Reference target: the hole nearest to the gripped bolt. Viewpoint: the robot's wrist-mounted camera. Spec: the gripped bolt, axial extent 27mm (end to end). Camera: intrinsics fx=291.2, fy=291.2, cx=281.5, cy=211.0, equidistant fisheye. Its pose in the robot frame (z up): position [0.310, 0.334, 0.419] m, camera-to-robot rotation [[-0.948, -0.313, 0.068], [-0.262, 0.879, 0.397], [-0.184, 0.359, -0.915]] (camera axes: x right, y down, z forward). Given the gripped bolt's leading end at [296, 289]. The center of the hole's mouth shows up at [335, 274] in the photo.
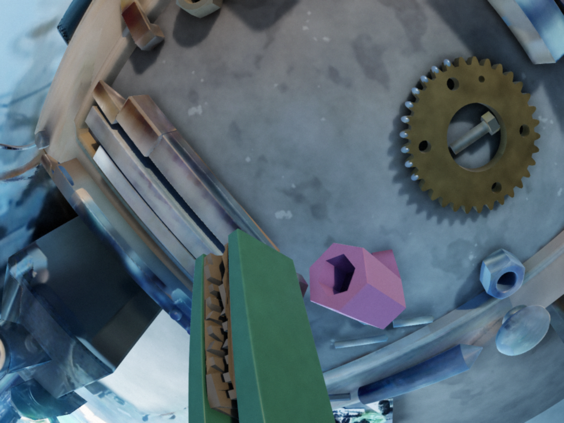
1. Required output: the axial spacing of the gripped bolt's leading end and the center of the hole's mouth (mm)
9
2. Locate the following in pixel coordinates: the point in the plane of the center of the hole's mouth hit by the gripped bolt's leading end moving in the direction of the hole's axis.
[310, 295]
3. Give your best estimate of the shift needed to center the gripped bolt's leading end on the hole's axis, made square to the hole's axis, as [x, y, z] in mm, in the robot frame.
[-6.0, -11.4, -2.0]
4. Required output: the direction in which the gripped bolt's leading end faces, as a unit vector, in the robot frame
[-0.72, 0.47, -0.51]
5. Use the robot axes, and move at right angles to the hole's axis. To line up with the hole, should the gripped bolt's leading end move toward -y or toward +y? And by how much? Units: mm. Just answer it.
11 mm -y
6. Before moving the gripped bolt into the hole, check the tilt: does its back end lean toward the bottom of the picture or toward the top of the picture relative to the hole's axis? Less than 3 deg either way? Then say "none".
none
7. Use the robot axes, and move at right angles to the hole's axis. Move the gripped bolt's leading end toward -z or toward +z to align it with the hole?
-z
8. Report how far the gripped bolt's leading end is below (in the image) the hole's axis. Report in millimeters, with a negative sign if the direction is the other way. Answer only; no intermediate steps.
+12
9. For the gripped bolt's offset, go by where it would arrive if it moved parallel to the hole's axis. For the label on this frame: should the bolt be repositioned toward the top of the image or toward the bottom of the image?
Top
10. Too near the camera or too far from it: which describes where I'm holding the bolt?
Too far from it.
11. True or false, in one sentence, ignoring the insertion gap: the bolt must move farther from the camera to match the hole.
False, it must not move farther from the camera.
